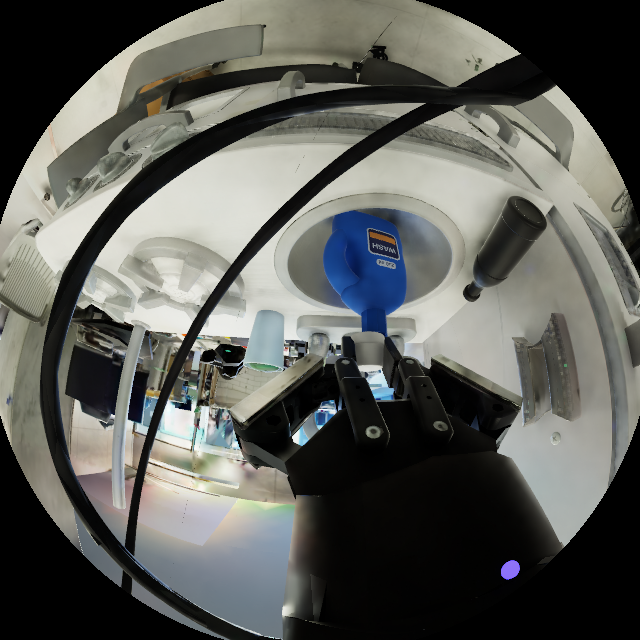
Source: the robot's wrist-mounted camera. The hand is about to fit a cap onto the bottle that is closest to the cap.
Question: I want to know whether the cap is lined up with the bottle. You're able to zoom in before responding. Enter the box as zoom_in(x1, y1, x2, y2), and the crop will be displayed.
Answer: zoom_in(330, 290, 430, 390)
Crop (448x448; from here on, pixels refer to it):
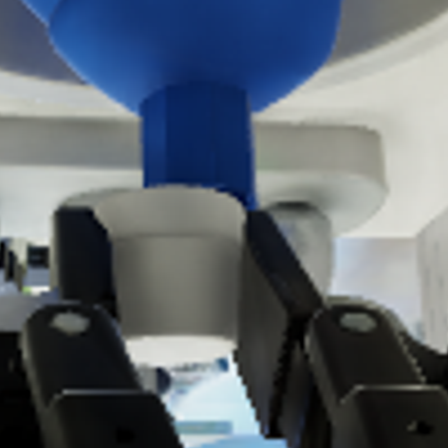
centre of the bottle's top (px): (200, 205)
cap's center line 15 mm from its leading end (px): (169, 303)
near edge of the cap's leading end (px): (164, 184)
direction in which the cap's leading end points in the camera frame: [0.05, -0.90, 0.43]
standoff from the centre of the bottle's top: 3 mm
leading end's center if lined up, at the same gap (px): (201, 225)
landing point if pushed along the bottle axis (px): (166, 195)
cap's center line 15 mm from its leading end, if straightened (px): (168, 303)
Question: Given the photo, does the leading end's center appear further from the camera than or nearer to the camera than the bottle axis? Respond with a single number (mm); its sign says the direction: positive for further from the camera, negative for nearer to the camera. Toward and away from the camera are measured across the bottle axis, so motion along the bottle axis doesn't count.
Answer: -6
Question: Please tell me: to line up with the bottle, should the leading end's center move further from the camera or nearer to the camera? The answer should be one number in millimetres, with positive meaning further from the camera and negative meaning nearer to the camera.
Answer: 6
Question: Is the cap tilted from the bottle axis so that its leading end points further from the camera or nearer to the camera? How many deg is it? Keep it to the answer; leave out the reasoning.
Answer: further, 2°
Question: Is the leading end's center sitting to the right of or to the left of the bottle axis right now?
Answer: left
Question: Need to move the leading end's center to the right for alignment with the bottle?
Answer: yes
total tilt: 2°
